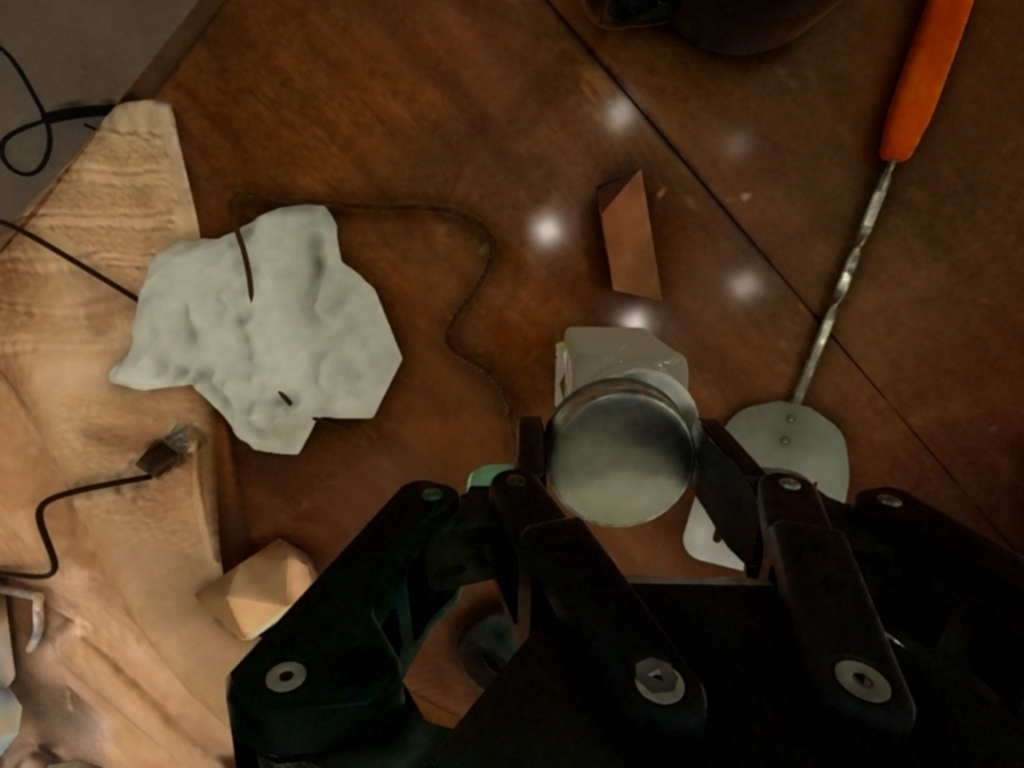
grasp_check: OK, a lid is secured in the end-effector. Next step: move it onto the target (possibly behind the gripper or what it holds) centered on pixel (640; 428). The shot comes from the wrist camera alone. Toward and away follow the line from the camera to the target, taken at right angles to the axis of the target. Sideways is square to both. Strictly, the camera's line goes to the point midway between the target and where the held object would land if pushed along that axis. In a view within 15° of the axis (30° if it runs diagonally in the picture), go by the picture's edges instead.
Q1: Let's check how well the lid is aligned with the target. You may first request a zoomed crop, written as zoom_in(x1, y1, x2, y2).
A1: zoom_in(490, 290, 810, 610)
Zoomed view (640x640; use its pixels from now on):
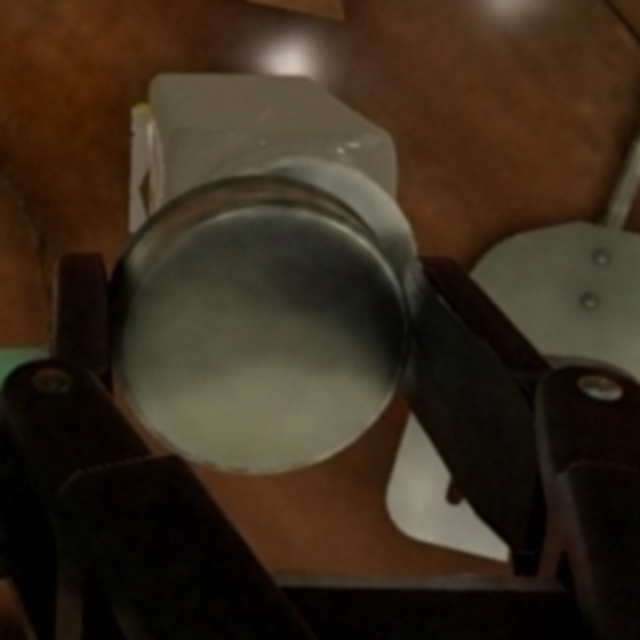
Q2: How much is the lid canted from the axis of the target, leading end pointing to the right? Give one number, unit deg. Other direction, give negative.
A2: 0
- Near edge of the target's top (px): [248, 175]
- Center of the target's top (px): [300, 277]
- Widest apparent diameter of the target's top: 239 px
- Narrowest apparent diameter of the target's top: 217 px
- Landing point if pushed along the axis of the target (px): [235, 282]
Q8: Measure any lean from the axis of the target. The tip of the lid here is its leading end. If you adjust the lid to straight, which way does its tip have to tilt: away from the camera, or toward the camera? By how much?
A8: Away from the camera, 3 degrees
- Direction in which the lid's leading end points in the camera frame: [0.01, -0.27, 0.96]
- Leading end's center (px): [249, 314]
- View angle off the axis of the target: 21°
